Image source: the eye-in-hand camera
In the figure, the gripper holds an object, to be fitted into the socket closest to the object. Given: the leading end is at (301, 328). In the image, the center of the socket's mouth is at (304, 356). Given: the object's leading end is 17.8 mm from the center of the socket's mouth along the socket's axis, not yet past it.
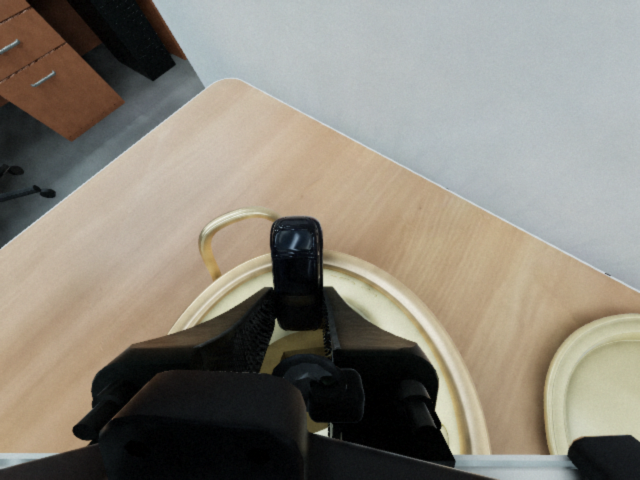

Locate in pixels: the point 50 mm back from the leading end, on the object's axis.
(297, 249)

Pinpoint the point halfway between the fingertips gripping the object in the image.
(299, 298)

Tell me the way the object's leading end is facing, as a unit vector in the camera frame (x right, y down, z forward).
[0.01, 0.97, 0.25]

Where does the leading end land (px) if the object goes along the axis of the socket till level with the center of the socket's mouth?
(305, 356)

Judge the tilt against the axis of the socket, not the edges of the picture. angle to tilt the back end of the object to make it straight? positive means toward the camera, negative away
-11°

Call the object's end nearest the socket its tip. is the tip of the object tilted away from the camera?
yes

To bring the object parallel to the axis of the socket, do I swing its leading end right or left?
right

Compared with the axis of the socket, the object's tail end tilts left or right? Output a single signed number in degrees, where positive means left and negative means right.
-6

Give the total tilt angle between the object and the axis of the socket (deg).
13 degrees
